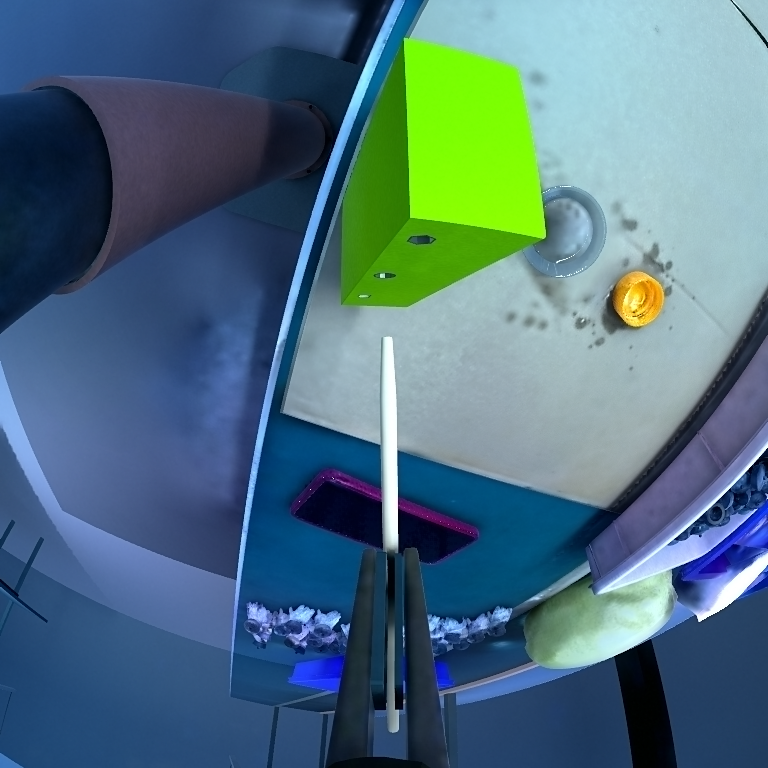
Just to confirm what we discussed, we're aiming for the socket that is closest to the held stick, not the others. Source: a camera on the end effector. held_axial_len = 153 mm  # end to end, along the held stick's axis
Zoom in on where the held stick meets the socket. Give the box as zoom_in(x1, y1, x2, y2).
zoom_in(290, 250, 480, 440)
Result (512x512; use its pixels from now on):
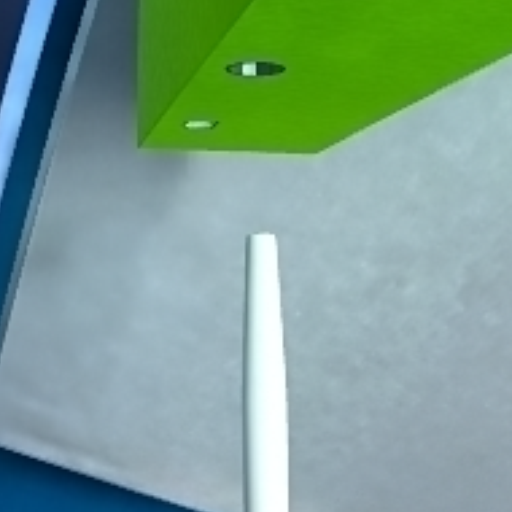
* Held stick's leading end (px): (260, 232)
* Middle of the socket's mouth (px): (255, 69)
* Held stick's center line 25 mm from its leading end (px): (264, 461)
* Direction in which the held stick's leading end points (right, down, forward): [-0.02, -1.00, 0.02]
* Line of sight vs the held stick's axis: 81.6°
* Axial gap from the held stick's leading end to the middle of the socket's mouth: 17.6 mm
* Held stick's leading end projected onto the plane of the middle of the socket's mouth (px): (259, 76)

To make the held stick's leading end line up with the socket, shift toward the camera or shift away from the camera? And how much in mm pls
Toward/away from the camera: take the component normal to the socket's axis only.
Toward, 3.3 mm

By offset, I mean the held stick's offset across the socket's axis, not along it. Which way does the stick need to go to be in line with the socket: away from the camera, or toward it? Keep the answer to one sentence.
It needs to go toward the camera.

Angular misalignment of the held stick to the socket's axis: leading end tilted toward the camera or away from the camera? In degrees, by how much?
Away, 3.6°

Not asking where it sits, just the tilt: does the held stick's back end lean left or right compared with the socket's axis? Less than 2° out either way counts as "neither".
neither
